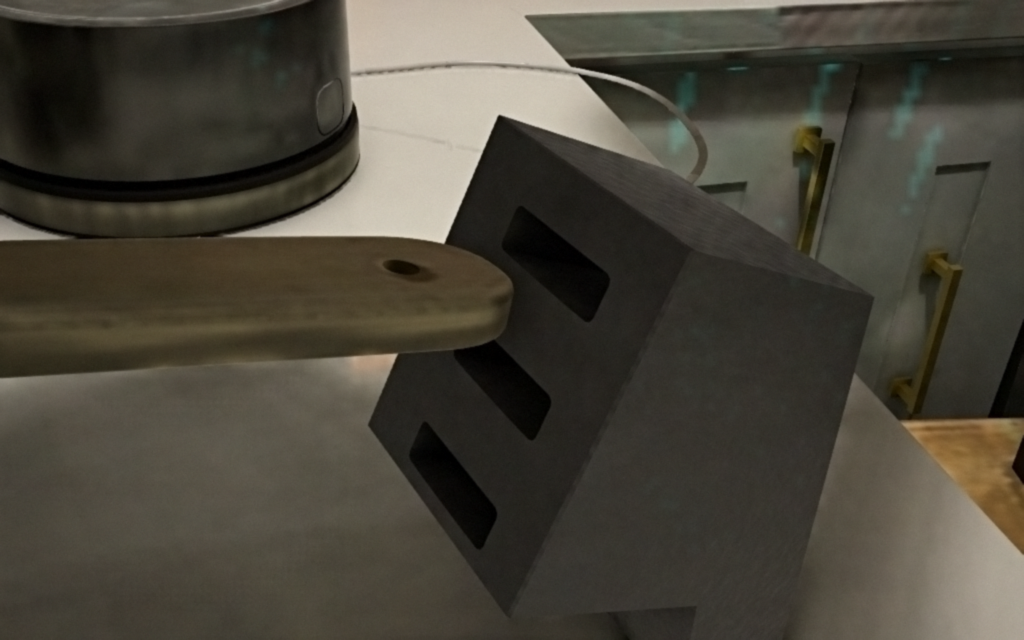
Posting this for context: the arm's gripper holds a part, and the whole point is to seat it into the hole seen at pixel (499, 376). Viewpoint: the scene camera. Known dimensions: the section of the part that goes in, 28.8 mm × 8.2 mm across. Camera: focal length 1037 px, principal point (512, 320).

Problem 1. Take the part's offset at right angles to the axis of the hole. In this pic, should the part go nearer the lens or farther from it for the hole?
Farther
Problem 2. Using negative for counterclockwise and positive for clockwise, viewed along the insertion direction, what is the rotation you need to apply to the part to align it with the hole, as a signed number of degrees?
+4°
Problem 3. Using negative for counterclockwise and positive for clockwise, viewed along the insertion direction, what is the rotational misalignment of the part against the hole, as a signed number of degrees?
-4°
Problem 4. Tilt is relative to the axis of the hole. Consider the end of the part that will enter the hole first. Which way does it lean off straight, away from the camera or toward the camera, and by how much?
Toward the camera, 3°
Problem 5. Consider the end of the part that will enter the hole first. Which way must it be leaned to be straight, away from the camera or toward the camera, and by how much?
Away from the camera, 3°
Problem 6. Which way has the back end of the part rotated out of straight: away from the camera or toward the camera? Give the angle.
Away from the camera, 3°
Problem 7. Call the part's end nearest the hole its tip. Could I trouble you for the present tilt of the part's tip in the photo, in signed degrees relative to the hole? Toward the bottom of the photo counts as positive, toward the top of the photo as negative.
-11°
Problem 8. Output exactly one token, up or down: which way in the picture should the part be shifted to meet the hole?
down
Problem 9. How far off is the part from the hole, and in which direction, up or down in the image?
15.1 mm up
